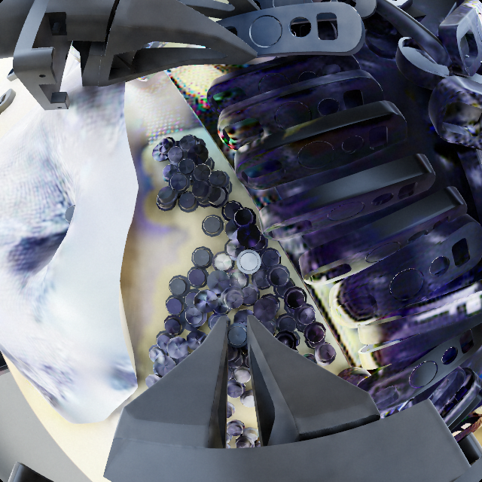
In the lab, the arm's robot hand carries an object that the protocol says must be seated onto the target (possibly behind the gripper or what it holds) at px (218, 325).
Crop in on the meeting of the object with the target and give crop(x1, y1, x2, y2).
crop(190, 290, 290, 390)
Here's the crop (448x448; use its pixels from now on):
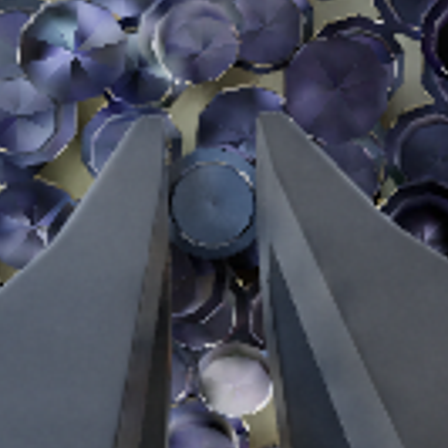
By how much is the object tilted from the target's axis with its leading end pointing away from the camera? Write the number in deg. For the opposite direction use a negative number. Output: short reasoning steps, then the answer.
Leading end at (211, 203)
10 mm back along its center line: (214, 205)
If it were straight, that would be at (209, 229)
The difference has a component of 23.5 px nearer to the camera
At about 8.68 px/mm, that's 23.5 / 8.68 = 2.7 mm
Its back end leans asin(2.7 / 10) = 16° that way, so its leading end points further from the camera
=> +16
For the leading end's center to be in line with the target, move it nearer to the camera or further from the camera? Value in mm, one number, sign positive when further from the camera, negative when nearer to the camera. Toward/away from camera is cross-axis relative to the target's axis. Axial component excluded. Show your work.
Leading end at (211, 203), target at (128, 156)
Gap along the axis ≈ 6.2 mm
Pushed straight on, it lands at (211, 188)
Its miss has a component of 14.8 px further from the camera
Scale that way ≈ 7.72 px/mm
Offset = 14.8 / 7.72 = 1.9 mm
=> -1.9
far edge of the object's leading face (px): (199, 257)
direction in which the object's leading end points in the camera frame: [-0.05, 0.37, 0.93]
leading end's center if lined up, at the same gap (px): (123, 169)
